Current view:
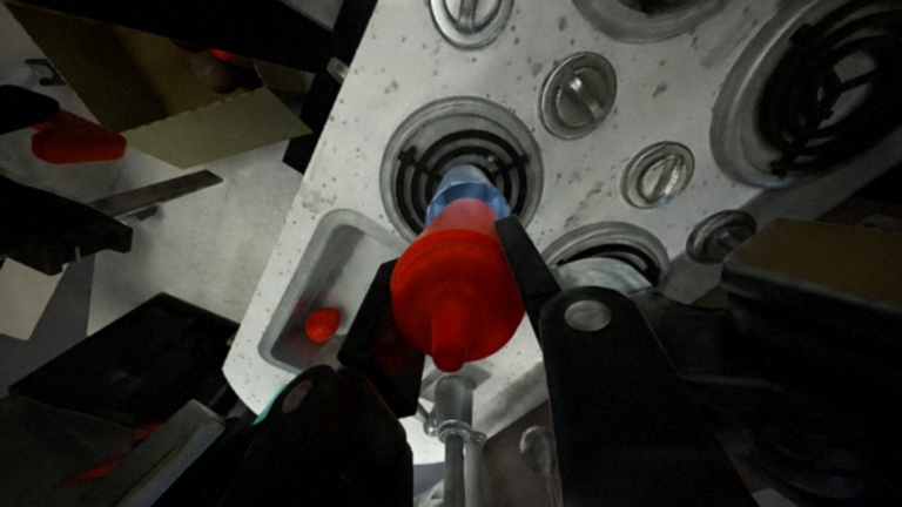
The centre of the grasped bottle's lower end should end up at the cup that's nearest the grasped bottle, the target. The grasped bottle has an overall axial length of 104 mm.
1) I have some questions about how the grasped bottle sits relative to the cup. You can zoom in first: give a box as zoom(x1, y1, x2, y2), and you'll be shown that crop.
zoom(260, 100, 640, 480)
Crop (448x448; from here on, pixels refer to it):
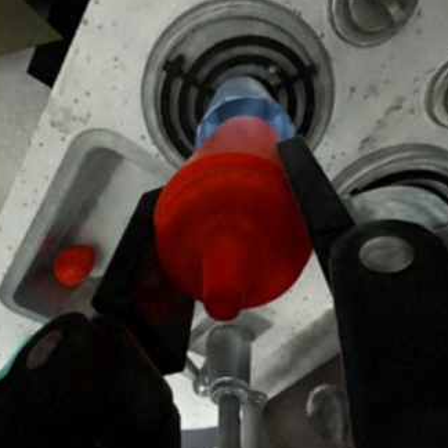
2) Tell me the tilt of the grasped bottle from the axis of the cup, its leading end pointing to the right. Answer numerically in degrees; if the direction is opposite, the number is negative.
3
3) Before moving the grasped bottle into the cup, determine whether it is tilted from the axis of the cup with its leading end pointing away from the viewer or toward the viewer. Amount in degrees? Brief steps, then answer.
If it were straight, the grasped bottle would be seen about 24° from end-on
It's seen about 12° from end-on
Its rear end leans 24 - 12 = 12° toward the viewer, so its leading end points away from the viewer
Final answer: 12° away
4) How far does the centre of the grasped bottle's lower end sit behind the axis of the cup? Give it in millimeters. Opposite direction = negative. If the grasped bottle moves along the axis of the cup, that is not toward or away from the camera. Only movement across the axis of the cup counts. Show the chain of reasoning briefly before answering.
Leading end at (244, 151), cup at (245, 145)
Gap along the axis ≈ 7.1 mm
Pushed straight in, it lands at (244, 145)
Its miss has a component of 0.3 px toward the viewer
Scale that way ≈ 1.94 px/mm
Offset = 0.3 / 1.94 = 0.2 mm
Final answer: -0.2
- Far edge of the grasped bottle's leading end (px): (248, 186)
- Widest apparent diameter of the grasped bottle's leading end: 72 px
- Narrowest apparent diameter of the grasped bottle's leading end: 71 px
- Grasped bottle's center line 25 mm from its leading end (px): (242, 165)
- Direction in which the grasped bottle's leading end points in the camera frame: [0.09, -0.30, 0.95]
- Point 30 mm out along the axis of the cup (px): (249, 175)
